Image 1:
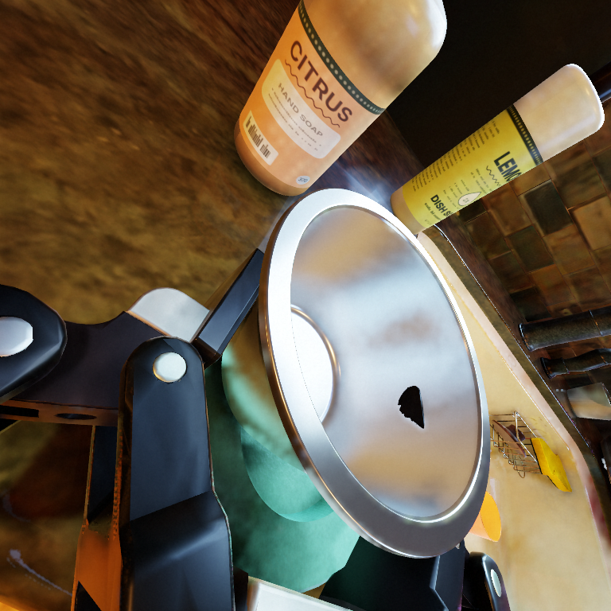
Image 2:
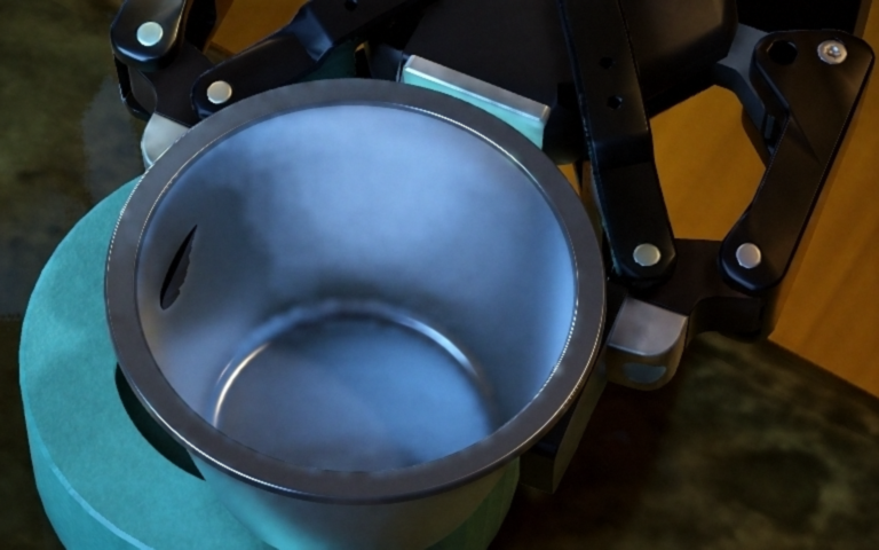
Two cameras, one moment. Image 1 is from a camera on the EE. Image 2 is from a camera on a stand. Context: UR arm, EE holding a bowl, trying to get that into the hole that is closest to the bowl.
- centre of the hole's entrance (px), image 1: (313, 421)
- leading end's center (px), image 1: (287, 369)
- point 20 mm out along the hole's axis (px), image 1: (348, 420)
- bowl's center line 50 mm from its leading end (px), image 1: (386, 341)
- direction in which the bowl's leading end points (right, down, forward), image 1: [-0.63, 0.33, 0.70]
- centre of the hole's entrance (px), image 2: (278, 349)
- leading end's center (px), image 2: (350, 436)
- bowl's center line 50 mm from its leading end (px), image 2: (355, 300)
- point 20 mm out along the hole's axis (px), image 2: (278, 295)
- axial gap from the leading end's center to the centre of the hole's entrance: 0.4 mm
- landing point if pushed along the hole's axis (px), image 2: (350, 437)
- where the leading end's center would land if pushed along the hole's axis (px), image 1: (286, 369)
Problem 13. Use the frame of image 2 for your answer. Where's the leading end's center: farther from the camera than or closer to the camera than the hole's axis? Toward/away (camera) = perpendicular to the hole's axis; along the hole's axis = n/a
closer
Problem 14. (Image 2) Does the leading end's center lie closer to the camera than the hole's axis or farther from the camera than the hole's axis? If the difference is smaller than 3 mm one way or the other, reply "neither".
closer
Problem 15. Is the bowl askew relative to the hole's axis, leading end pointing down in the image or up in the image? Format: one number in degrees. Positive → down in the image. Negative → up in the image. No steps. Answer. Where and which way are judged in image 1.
0.0
